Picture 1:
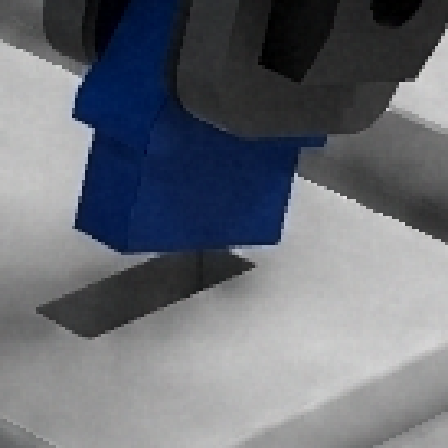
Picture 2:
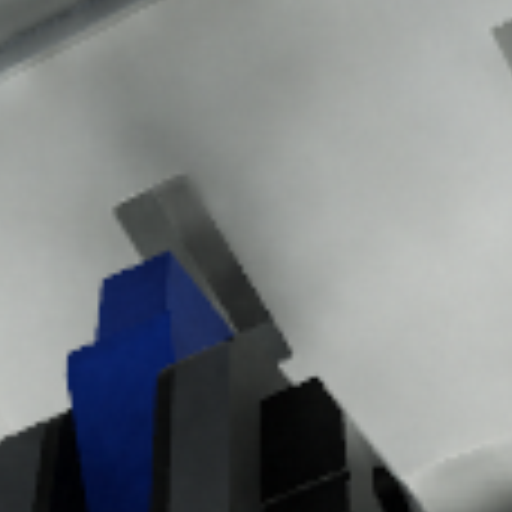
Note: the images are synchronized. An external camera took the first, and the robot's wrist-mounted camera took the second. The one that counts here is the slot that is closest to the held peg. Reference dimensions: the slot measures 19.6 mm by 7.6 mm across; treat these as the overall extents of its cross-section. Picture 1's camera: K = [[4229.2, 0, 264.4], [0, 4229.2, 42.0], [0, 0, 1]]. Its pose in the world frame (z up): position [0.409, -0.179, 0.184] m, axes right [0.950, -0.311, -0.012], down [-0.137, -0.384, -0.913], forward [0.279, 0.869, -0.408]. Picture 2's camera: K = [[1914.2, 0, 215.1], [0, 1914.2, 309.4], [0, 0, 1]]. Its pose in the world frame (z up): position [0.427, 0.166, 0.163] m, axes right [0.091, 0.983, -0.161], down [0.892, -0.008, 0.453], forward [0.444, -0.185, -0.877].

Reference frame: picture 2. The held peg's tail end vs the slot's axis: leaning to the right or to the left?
right
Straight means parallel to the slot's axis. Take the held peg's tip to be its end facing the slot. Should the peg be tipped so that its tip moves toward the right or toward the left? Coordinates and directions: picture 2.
Its tip should move toward the right.
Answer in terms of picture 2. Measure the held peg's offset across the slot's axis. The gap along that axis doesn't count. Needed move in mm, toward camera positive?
3 mm
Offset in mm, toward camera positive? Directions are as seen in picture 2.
-3 mm
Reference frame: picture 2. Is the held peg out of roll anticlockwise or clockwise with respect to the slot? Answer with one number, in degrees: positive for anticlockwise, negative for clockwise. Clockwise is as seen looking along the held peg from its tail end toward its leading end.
-1
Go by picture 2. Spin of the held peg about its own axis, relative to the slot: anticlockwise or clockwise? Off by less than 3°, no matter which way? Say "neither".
neither
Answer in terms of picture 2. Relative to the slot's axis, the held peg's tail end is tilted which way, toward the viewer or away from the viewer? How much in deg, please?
away, 12°
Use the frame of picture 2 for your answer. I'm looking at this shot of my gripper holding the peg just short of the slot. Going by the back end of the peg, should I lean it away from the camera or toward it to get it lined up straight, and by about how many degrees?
Toward the camera, 12°
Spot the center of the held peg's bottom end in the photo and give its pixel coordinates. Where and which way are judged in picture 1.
[177, 236]
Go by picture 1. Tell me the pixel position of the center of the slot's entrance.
[146, 286]
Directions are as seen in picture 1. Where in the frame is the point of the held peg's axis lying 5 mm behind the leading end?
[189, 181]
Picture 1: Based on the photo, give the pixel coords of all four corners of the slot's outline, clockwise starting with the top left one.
[30, 308], [200, 237], [258, 264], [88, 338]
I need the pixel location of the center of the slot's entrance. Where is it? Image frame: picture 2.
[203, 283]
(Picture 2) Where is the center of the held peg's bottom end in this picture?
[192, 336]
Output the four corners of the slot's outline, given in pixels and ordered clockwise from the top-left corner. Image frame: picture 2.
[109, 208], [184, 172], [295, 356], [221, 388]
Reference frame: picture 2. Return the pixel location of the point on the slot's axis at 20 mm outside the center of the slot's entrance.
[160, 396]
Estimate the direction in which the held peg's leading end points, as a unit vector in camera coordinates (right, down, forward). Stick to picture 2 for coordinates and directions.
[0.03, -0.67, 0.74]
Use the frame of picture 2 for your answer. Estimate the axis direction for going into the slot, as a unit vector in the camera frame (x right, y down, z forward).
[0.16, -0.45, 0.88]
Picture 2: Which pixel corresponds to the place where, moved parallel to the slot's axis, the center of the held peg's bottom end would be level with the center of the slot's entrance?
[201, 312]
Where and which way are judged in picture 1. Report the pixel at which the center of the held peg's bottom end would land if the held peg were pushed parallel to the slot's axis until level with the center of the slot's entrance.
[178, 284]
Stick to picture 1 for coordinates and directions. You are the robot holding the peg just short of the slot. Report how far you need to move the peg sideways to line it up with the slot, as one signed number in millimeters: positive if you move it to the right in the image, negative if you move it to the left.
-3 mm
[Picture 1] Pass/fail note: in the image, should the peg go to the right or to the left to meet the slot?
To the left
